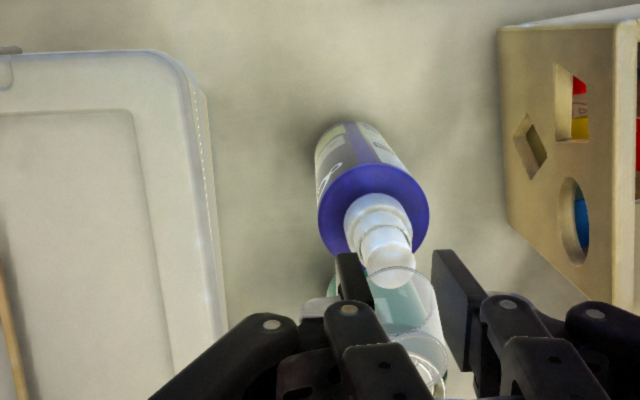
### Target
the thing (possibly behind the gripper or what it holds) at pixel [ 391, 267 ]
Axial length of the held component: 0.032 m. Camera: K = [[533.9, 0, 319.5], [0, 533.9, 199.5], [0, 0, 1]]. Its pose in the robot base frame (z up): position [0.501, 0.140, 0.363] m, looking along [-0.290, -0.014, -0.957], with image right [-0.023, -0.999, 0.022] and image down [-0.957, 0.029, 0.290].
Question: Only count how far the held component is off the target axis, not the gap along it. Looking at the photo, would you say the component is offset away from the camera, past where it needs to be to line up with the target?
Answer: Yes
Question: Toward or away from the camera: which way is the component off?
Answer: Away from the camera
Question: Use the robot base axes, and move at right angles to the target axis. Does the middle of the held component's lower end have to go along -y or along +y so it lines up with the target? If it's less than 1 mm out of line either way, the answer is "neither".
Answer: -y
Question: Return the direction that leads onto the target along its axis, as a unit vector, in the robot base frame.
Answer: [0.00, 0.00, -1.00]
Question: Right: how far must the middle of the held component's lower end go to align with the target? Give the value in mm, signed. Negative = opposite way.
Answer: +3
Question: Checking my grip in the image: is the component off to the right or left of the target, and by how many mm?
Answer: Left, 3 mm
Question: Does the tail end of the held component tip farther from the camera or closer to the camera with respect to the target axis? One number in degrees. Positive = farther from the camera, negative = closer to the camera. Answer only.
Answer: +3
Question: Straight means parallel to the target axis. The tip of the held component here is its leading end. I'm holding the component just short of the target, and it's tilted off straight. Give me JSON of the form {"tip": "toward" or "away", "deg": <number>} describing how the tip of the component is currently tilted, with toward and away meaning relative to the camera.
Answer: {"tip": "toward", "deg": 3}
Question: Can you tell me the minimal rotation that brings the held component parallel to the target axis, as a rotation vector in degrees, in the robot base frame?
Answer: [0, 3, 0]
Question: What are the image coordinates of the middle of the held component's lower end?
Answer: [394, 301]
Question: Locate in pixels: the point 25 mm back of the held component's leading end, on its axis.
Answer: [408, 349]
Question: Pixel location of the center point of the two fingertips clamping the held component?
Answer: [392, 277]
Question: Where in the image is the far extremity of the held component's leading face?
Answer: [406, 334]
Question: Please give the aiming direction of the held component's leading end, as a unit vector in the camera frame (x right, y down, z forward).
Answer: [-0.02, -0.34, 0.94]
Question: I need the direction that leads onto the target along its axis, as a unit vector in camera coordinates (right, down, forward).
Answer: [-0.02, -0.29, 0.96]
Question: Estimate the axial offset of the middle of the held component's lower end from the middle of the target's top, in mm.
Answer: 20 mm
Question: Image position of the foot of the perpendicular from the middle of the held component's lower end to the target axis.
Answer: [400, 293]
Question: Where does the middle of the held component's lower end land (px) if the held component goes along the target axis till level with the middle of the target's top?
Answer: [386, 275]
